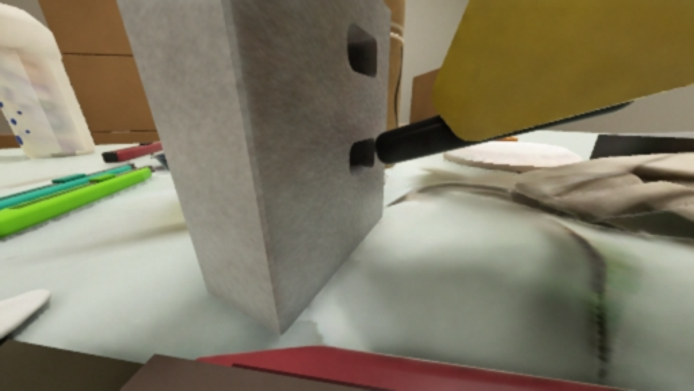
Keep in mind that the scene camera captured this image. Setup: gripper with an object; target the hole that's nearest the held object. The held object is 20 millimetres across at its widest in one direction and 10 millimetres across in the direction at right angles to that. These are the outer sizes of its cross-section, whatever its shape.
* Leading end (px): (381, 148)
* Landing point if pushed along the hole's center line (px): (366, 148)
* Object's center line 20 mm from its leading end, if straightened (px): (447, 152)

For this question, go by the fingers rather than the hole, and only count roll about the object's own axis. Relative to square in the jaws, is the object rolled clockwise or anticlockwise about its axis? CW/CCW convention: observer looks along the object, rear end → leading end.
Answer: Anticlockwise

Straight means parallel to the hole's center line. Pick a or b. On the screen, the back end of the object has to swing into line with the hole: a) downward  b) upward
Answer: a

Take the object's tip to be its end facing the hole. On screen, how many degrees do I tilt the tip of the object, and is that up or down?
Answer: 18°, up

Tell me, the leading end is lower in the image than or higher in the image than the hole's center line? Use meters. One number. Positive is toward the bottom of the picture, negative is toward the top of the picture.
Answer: -0.0029

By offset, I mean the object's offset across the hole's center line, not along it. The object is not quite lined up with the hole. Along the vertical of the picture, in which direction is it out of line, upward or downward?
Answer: Upward
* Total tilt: 18°
